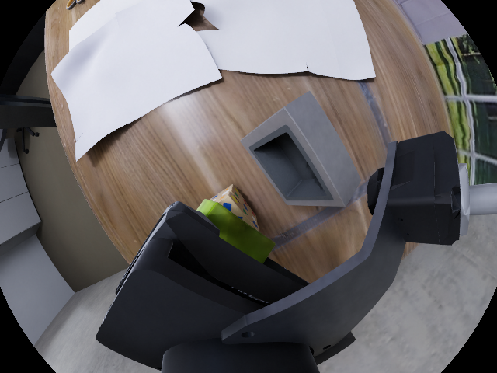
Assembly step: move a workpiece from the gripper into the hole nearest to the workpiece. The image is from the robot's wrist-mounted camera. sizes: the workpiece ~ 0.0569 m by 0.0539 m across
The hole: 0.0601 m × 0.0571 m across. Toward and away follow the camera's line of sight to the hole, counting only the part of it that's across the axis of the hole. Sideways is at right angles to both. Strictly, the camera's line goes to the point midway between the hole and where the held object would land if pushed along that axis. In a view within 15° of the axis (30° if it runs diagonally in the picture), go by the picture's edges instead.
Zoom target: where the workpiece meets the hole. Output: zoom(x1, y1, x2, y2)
zoom(170, 100, 380, 310)
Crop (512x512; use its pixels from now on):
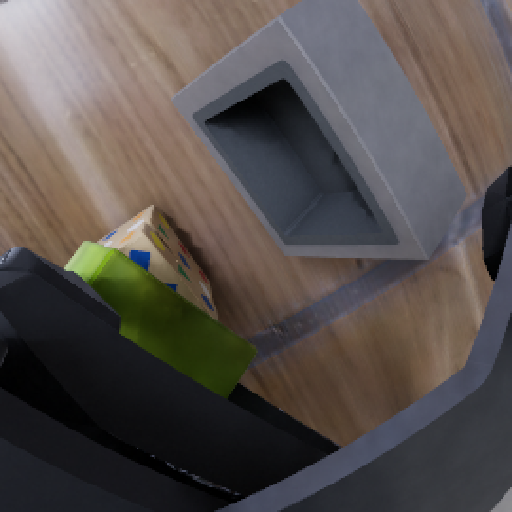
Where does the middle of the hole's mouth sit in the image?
(286,171)
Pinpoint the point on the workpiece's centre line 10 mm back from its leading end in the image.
(147,314)
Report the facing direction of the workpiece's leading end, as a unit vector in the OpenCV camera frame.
[0.55, -0.80, 0.24]
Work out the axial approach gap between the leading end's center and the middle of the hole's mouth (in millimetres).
58.2
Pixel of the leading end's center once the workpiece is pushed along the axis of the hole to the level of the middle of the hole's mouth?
(271,186)
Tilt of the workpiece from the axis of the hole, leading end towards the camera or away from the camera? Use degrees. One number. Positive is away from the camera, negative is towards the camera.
-7
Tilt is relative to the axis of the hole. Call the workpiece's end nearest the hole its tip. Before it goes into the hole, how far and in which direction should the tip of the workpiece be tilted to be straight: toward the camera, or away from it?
7° away from the camera
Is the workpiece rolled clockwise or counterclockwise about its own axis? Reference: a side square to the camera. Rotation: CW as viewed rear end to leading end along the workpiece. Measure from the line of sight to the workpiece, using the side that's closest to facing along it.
Clockwise
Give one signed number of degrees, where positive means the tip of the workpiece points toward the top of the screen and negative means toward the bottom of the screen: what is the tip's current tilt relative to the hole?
12
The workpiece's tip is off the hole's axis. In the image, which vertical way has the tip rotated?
Up
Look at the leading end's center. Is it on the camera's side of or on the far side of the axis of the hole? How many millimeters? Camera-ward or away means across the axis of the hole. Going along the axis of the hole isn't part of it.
14.9 mm to the far side
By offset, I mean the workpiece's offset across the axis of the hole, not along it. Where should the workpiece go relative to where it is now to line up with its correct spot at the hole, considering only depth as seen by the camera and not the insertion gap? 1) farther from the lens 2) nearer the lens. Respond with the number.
2
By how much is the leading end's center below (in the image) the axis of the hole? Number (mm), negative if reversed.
0.2
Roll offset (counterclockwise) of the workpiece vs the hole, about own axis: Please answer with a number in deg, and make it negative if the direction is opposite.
-1
